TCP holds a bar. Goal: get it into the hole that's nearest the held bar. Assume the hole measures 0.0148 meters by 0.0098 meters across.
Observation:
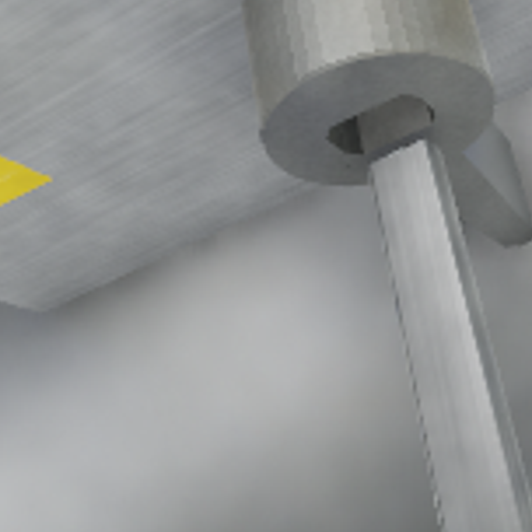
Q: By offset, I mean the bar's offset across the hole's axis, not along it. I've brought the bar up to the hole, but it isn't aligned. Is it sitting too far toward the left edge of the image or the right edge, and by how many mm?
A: The right edge, 2.0 mm
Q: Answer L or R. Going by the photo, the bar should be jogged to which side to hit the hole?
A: L
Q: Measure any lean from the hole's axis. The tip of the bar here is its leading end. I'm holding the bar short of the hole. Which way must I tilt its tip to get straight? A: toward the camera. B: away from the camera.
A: A
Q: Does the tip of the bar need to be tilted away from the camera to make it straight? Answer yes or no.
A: no
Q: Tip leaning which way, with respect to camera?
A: Away from the camera.
